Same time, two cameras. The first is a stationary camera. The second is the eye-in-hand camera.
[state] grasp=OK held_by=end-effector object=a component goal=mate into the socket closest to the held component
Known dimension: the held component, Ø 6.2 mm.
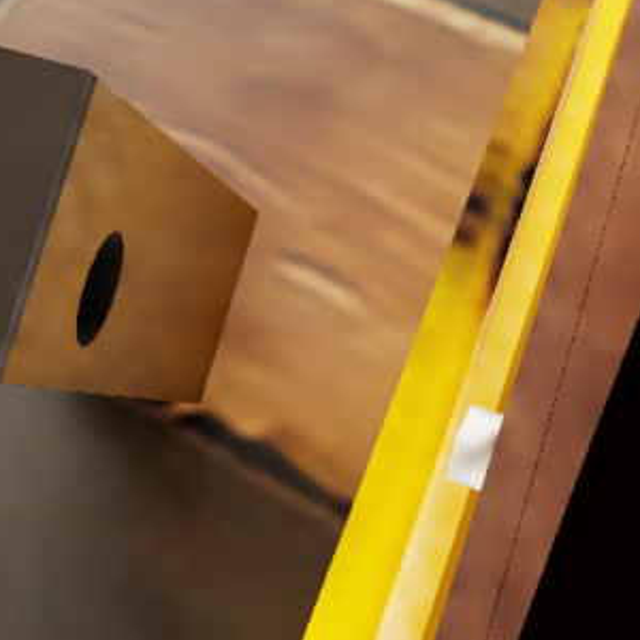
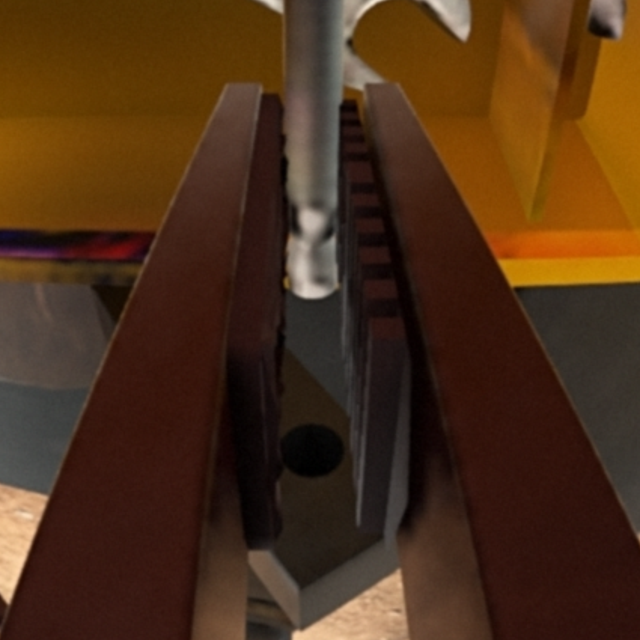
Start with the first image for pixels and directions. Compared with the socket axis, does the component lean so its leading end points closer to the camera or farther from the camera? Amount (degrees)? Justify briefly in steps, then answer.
If it were straight, the component would be seen about 88° from end-on
It's seen about 91° from end-on
Its back end leans 91 - 88 = 3° farther from the camera, so its leading end points closer to the camera
Answer: 3 degrees closer
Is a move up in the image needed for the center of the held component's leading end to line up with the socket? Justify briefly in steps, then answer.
Leading end at (455, 439), socket at (100, 289)
Gap along the axis ≈ 30.3 mm
Pushed straight in, it lands at (102, 325)
Its miss has a component of 34.0 px down in the image
Scale that way ≈ 11.93 px/mm
Offset = 34.0 / 11.93 = 2.8 mm
Answer: yes
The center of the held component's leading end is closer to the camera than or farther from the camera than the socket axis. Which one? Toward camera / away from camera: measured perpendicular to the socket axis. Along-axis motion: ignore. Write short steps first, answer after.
The first image: leading end at (455, 439), socket at (100, 289)
The second image: leading end at (312, 284), socket at (311, 449)
Let g be the gap along the axis, d the offset away from the first image's camera, and s the offset downward in the first image
s ≈ 2.9 mm
In the first image it looks 30.2 mm out along the axis: 0.96 g + 0.27 d = 30.2
In the second image it looks 0.1 mm across the axis (right is positive): -0.57 d + 0.82 s = 0.1
Solving: g = 30.3 mm, d = 4.0 mm
Answer: farther
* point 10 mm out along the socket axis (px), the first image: (214, 325)
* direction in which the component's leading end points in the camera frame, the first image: [-0.91, -0.31, 0.28]
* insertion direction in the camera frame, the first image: [-0.91, -0.27, 0.33]
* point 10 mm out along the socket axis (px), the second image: (311, 411)
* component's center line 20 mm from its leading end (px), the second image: (313, 144)
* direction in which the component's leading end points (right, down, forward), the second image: [-0.01, 0.85, 0.52]
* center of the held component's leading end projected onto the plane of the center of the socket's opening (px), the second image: (312, 424)
